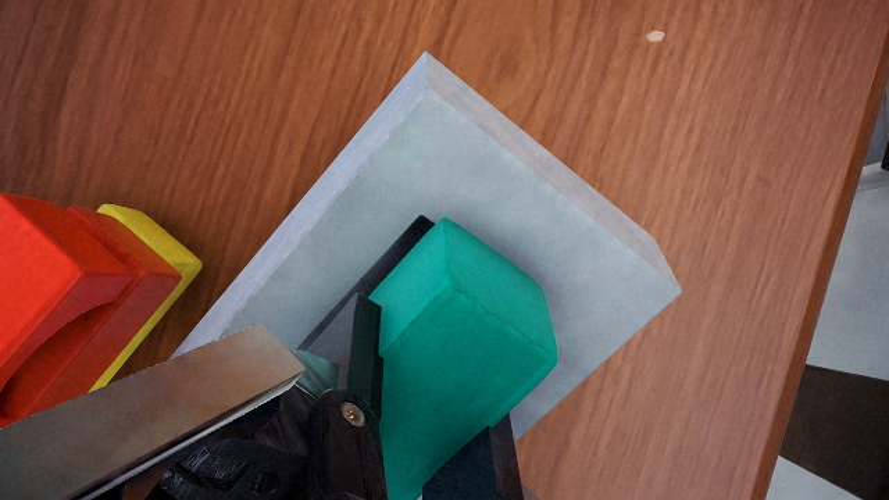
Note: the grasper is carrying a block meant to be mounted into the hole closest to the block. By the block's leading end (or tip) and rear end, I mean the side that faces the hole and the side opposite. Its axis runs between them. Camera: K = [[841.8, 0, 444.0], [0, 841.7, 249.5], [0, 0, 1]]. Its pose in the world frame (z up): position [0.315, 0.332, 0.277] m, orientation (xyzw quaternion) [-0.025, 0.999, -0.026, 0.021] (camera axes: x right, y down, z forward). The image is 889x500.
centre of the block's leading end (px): x=408, y=339
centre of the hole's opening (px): x=386, y=347
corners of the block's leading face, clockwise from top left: x=442, y=211, x=544, y=285, x=379, y=450, x=281, y=391
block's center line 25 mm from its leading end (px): x=406, y=410
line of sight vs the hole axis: 35.1 degrees
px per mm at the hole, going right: 4.4
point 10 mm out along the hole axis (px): x=385, y=374
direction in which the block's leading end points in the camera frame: [-0.02, -0.47, 0.88]
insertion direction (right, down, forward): [-0.03, -0.48, 0.88]
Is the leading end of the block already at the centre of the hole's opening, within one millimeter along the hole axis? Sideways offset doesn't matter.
yes
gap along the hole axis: 0.9 mm
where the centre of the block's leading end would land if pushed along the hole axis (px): x=408, y=337
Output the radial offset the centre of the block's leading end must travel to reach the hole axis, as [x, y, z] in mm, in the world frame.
[5.0, 2.6, -1.0]
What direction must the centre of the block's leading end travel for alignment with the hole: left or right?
left
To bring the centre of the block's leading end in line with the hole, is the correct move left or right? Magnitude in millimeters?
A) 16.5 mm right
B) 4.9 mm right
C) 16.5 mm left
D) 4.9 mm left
D
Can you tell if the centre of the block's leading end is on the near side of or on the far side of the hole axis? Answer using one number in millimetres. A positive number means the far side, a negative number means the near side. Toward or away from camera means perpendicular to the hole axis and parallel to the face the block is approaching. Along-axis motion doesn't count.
-2.9
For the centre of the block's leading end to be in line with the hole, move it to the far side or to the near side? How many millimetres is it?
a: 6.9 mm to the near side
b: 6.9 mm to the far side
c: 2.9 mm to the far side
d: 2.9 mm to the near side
c
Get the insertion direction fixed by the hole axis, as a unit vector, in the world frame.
[0.10, -0.52, -0.85]
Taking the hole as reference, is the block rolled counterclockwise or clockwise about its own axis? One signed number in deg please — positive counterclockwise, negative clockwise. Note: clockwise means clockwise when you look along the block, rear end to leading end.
0.9
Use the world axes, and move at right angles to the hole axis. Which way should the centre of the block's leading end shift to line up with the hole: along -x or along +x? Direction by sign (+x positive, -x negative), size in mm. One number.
5.0
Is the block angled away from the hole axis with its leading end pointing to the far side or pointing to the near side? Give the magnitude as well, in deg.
far side, 0.5 degrees
